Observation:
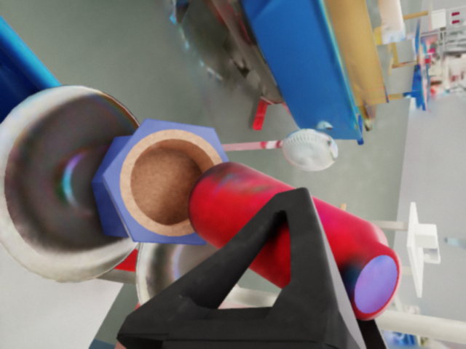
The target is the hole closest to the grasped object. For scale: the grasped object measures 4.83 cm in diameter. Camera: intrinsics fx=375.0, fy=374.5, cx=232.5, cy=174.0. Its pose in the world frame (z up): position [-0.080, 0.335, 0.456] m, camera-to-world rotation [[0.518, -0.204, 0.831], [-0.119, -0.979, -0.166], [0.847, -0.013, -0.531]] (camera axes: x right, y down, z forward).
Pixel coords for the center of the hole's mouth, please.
(175, 182)
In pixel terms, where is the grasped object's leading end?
(224, 201)
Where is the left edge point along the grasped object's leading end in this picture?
(186, 203)
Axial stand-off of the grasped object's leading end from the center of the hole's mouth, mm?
Unclear from nearly end-on: about 7 to 31 mm. A side view would settle it.
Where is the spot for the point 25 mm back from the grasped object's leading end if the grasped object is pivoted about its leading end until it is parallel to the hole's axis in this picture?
(238, 200)
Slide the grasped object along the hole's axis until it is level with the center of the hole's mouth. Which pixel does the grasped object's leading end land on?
(218, 202)
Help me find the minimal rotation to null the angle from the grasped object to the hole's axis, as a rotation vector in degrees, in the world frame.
[-16, -8, -10]
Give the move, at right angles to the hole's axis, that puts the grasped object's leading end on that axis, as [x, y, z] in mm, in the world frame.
[-16.0, 16.4, -17.4]
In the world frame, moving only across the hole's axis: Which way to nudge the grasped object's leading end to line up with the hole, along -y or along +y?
+y
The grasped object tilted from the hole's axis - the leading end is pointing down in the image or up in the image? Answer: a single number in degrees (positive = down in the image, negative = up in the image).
-17
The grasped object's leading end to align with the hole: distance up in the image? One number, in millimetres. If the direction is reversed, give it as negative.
11.7
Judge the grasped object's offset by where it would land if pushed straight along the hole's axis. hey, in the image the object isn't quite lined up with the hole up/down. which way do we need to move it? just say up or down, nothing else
up
